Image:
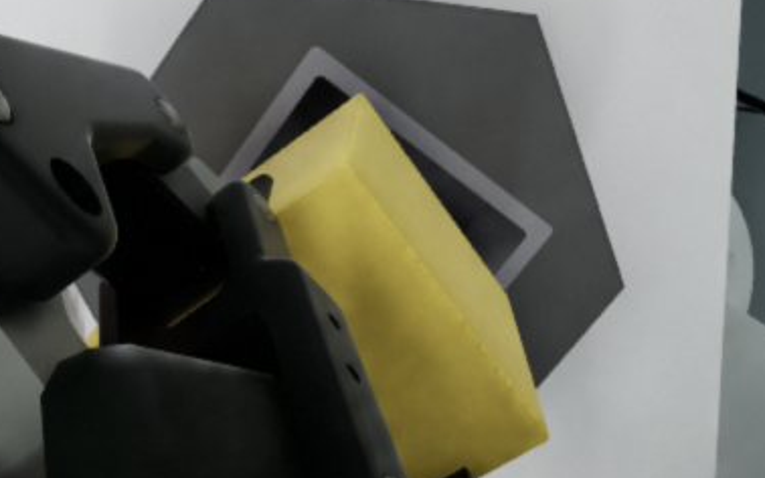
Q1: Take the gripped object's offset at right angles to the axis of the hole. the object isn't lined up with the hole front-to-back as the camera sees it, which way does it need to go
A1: back, away from the camera
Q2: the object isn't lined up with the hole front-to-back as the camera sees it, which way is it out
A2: forward, toward the camera
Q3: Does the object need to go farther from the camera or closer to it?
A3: Farther from the camera, by 2 mm.
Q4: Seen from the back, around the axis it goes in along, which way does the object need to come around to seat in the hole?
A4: Counterclockwise
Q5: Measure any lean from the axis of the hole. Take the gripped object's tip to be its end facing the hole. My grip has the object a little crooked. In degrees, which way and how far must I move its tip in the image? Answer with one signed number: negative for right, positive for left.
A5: 10°
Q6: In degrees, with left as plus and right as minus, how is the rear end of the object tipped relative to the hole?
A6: +10°
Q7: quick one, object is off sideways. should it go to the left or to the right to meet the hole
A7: to the right
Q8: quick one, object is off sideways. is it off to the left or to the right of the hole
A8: to the left
